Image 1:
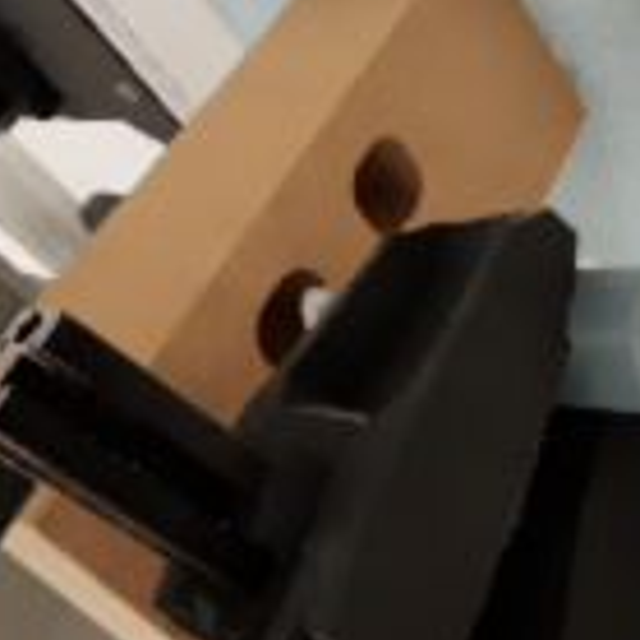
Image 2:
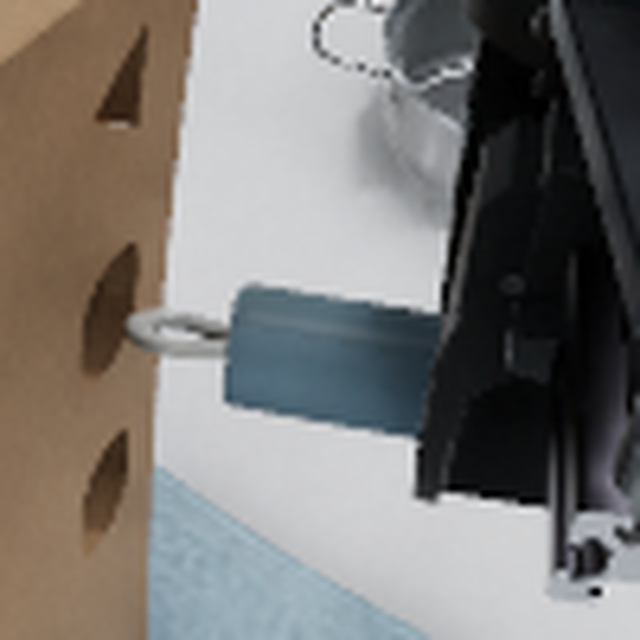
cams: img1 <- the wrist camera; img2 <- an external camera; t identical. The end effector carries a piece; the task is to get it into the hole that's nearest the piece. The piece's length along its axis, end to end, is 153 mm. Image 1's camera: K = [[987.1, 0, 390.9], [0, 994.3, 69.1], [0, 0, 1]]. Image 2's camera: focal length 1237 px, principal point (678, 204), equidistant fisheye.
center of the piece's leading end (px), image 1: (309, 325)
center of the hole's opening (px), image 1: (300, 325)
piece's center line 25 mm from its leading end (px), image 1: (409, 327)
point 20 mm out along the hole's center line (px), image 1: (391, 335)
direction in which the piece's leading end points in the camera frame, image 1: [-0.61, 0.19, 0.77]
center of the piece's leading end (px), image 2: (125, 323)
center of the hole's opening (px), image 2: (110, 316)
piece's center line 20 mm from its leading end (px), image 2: (294, 355)
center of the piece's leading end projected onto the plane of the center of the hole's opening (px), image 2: (109, 317)
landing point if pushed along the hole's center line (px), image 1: (300, 324)
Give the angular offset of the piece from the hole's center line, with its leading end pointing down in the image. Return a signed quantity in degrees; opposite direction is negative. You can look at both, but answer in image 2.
+8
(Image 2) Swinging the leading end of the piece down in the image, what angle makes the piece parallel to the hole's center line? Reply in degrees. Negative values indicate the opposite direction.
-8
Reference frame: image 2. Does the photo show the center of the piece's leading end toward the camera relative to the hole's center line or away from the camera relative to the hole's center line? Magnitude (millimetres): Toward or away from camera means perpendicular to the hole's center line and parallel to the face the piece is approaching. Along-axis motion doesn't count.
0 mm
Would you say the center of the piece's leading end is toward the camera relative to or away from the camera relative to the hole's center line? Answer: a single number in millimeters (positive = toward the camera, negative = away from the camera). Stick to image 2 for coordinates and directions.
0
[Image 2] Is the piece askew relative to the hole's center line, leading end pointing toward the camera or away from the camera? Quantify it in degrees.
5° toward
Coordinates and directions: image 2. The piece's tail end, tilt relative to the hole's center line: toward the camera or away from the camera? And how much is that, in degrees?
5° away
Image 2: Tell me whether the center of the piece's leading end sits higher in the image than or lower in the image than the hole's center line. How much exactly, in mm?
0 mm
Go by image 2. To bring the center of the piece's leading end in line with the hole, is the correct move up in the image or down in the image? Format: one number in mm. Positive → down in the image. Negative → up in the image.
0
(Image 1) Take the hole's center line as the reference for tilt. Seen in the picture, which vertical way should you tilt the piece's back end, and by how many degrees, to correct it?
Down, 3°
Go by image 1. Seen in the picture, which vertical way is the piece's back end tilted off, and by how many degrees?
Up, 3°
